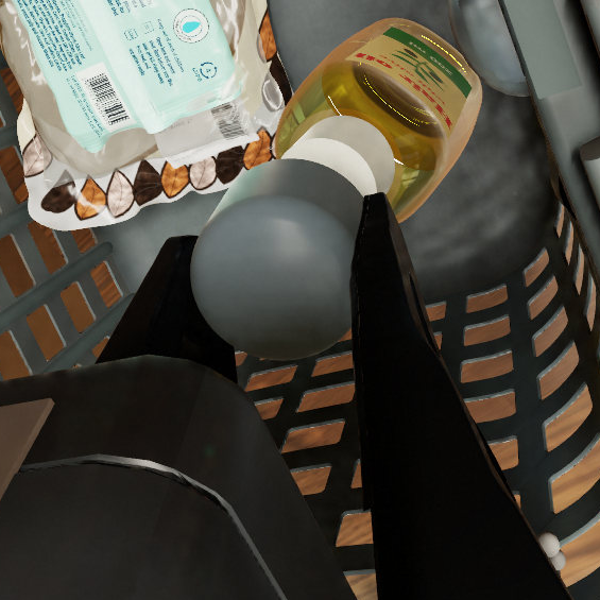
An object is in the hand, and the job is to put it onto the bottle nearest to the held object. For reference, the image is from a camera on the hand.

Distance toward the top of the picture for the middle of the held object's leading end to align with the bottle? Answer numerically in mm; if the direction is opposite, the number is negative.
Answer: -3

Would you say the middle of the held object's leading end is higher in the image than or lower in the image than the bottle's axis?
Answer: higher

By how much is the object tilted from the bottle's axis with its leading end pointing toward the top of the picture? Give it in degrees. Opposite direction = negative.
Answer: 1

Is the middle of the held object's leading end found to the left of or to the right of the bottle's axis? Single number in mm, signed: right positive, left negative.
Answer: 4

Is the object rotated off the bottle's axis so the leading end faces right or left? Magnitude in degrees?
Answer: 9° left

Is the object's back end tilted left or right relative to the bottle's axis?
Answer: right

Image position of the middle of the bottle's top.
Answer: (322, 191)

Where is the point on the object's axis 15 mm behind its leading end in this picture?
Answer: (282, 267)

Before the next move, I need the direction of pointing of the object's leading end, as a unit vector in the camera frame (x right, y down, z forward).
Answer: [0.11, -0.27, 0.96]

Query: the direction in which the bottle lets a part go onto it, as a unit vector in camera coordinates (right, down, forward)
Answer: [0.26, -0.24, 0.94]

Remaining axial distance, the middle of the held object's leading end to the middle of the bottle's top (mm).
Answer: 33 mm

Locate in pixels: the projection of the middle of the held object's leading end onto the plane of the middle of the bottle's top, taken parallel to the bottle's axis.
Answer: (336, 183)

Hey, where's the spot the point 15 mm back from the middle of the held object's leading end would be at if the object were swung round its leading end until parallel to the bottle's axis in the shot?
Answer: (270, 265)
